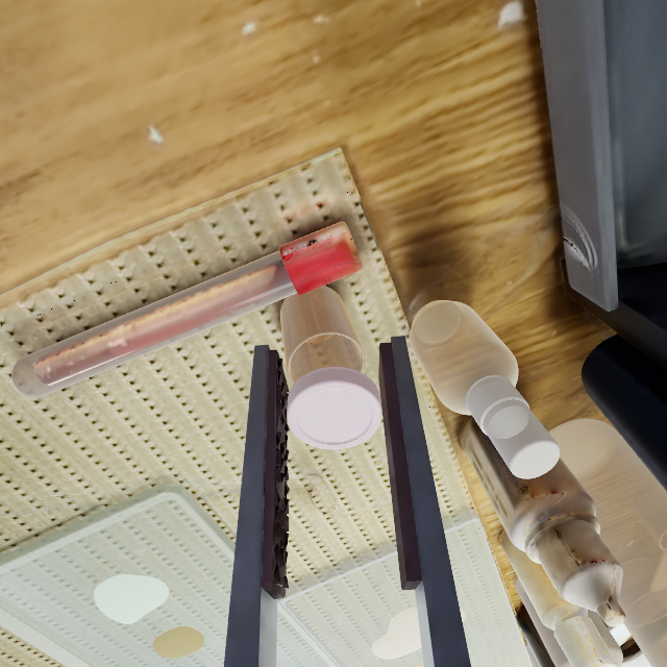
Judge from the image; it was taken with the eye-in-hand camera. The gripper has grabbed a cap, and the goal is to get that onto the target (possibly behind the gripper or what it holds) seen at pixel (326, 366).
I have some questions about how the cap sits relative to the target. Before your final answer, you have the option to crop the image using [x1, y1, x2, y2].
[220, 280, 400, 460]
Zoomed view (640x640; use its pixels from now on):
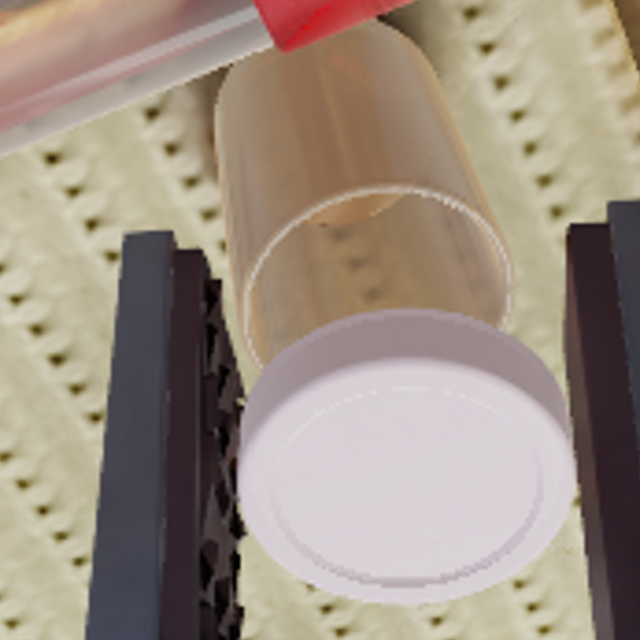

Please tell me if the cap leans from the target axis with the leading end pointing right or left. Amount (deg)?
right, 10°

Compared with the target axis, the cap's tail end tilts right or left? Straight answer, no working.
left

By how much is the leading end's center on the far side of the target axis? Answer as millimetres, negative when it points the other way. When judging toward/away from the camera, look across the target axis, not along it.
4.1

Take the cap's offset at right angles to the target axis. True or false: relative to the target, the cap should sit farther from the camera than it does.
False

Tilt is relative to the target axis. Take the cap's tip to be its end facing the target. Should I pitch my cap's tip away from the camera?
Yes.

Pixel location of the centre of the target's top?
[378, 305]

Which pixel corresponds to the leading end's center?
[404, 435]

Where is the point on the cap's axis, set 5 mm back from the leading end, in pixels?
[405, 485]

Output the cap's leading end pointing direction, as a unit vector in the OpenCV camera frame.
[-0.01, -0.58, 0.82]

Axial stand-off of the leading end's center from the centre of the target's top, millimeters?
10.4 mm

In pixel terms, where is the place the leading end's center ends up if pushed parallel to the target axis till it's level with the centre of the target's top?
[382, 350]

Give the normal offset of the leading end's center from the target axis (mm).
4.1 mm
